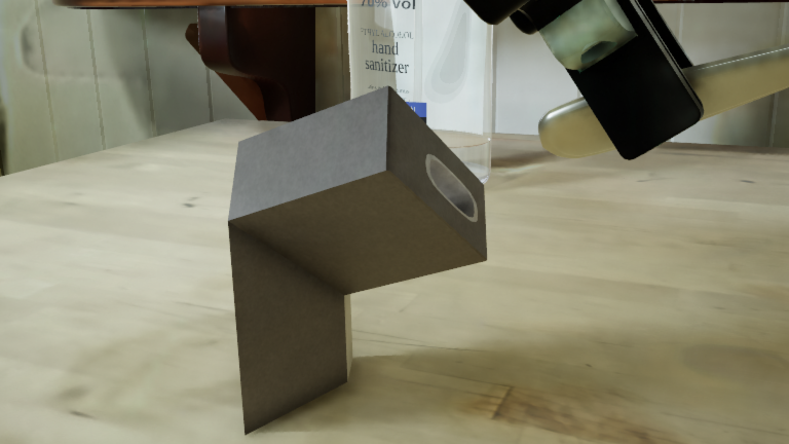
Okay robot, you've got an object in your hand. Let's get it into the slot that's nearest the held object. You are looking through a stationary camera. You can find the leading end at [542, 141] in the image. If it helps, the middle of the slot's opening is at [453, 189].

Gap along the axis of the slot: 30 mm
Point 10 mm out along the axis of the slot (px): [484, 180]
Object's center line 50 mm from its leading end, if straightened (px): [733, 82]
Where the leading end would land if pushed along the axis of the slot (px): [446, 170]

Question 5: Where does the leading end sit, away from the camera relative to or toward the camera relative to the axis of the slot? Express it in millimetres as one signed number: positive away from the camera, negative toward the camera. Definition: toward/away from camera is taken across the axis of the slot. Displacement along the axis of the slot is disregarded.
-1

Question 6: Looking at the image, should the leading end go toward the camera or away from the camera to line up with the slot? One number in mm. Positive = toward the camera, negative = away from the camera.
-1

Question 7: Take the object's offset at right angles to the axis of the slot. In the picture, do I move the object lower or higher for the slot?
Move it lower in the picture.

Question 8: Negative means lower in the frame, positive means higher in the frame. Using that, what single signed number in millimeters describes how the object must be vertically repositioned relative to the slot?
-6 mm
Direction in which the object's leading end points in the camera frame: [-0.85, 0.23, 0.48]
